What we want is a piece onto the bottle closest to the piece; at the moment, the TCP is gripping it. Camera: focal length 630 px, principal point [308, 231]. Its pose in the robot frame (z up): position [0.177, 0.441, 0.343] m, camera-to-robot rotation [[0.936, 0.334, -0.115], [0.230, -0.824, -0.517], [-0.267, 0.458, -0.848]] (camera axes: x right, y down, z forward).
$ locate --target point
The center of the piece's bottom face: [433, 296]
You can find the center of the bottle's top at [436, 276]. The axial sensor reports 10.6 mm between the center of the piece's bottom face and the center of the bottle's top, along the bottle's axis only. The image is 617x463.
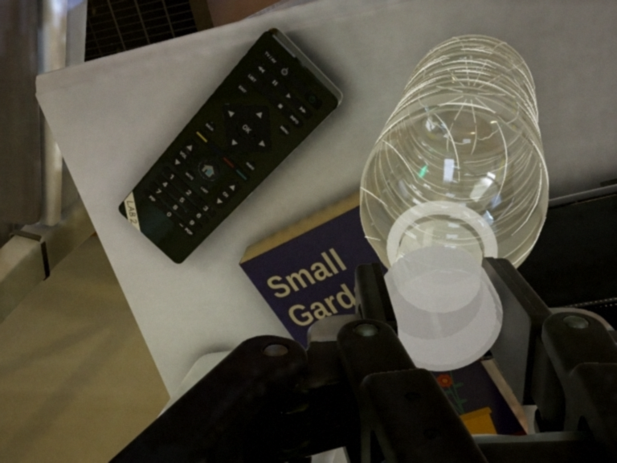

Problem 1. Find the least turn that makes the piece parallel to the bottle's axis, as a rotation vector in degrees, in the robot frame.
[10, -13, 0]
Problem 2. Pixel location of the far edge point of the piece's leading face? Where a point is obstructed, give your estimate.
[426, 345]
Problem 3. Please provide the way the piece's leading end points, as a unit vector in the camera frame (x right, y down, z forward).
[0.00, -0.37, 0.93]
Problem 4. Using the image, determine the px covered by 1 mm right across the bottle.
3.7
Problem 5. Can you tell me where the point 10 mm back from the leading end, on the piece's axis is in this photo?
[441, 315]
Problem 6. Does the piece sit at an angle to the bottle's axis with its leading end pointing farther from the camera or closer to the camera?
farther
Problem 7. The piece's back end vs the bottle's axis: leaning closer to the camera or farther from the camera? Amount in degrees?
closer, 8°
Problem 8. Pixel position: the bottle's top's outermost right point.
[481, 285]
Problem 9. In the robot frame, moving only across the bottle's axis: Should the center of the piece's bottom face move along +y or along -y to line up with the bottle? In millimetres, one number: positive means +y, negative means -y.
-0.5
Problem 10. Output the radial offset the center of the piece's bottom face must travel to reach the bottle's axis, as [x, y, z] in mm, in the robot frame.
[-0.2, -0.5, 0.0]
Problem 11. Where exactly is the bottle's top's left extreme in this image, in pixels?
[392, 268]
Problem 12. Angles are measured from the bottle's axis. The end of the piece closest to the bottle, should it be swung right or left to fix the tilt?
It should be swung right.
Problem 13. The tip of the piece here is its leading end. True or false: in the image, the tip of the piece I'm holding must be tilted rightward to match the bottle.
True
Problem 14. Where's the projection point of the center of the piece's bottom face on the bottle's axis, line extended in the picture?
[432, 298]
